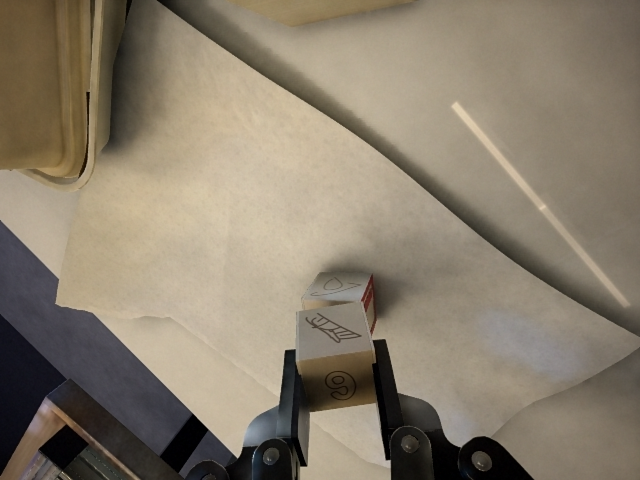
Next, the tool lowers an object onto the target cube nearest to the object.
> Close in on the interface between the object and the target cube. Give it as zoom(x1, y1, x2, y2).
zoom(240, 230, 420, 410)
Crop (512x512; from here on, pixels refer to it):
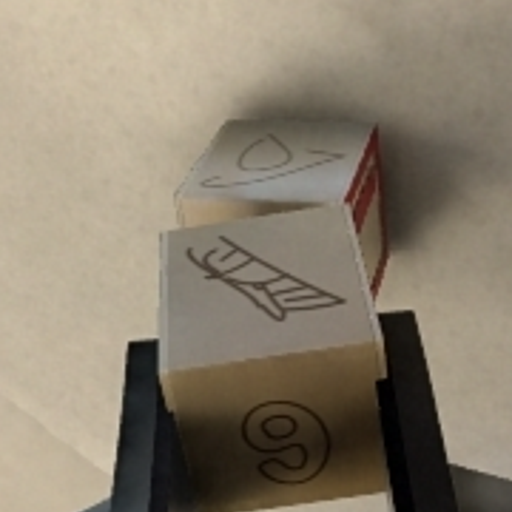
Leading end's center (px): (266, 287)
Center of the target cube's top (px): (266, 275)
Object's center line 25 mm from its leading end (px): (281, 409)
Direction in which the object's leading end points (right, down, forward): [-0.05, -0.45, 0.89]
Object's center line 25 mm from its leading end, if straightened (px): (217, 392)
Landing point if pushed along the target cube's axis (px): (279, 260)
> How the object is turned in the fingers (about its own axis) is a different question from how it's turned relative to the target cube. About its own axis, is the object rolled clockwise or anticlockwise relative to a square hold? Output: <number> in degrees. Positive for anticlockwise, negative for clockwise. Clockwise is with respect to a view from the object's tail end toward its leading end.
+1
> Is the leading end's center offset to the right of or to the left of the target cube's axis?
Right
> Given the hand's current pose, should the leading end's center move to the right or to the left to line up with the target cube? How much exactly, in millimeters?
Left, 0.9 mm
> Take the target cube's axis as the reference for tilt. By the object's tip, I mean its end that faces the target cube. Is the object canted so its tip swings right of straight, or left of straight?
Left
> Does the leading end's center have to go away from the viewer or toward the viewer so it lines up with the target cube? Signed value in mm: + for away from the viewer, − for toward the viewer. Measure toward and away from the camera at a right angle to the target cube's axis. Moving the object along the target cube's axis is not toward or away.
+4.1
